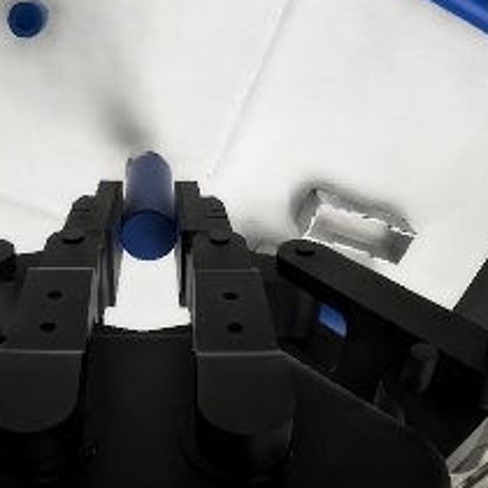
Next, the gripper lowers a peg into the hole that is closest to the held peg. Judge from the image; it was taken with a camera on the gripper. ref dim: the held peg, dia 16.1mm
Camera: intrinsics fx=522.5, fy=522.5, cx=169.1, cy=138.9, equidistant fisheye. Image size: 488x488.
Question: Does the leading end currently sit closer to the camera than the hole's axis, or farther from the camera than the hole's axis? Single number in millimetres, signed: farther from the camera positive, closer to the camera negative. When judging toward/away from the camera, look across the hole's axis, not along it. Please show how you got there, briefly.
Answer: Leading end at (149, 174), hole at (146, 171)
Gap along the axis ≈ 12.6 mm
Pushed straight in, it lands at (150, 160)
Its miss has a component of 10.4 px closer to the camera
Scale that way ≈ 2.35 px/mm
Offset = 10.4 / 2.35 = 4.4 mm
So: -4.4
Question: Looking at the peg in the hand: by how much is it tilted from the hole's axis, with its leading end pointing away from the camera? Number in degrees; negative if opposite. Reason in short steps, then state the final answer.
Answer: Leading end at (149, 174)
30 mm back along its center line: (148, 208)
If it were straight, that would be at (147, 215)
The difference has a component of 6.6 px closer to the camera
At about 2.79 px/mm, that's 6.6 / 2.79 = 2.4 mm
Its rear end leans asin(2.4 / 30) = 5° that way, so its leading end points farther from the camera
So: 5
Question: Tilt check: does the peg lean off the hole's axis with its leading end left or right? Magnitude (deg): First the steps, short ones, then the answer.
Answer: Leading end at (149, 174)
30 mm back along its center line: (148, 208)
If it were straight, that would be at (147, 215)
The difference has a component of 0.6 px right
At about 3.21 px/mm, that's 0.6 / 3.21 = 0.2 mm
Its rear end leans asin(0.2 / 30) = 0° that way
So: 0°
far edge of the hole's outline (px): (145, 190)
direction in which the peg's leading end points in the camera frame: [-0.03, -0.29, 0.96]
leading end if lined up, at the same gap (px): (145, 185)
